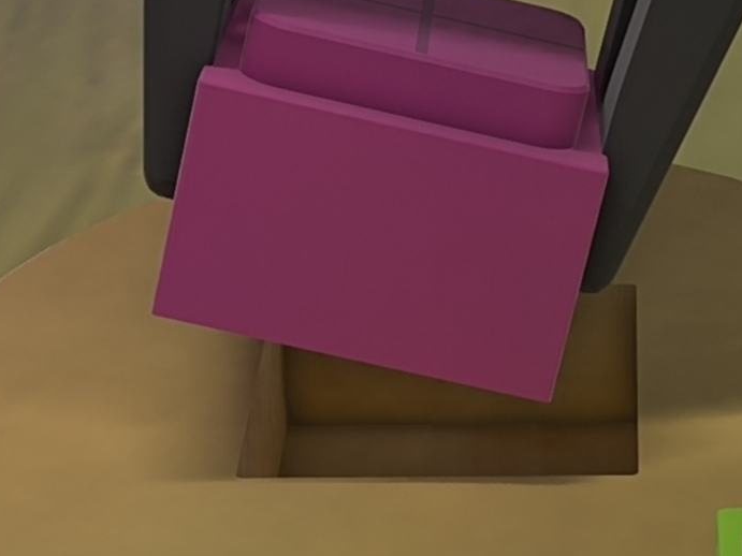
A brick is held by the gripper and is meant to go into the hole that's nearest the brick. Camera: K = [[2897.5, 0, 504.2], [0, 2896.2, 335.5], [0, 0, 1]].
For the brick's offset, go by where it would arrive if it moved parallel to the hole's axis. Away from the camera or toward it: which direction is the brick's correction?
Away from the camera.
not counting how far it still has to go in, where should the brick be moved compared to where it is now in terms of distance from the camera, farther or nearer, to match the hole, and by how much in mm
farther, 2.5 mm
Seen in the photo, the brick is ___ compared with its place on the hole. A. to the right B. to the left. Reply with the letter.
B
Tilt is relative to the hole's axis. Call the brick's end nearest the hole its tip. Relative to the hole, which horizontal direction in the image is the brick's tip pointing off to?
Left
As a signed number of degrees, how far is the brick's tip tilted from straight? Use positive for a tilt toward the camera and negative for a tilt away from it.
+9°
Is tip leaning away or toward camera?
toward
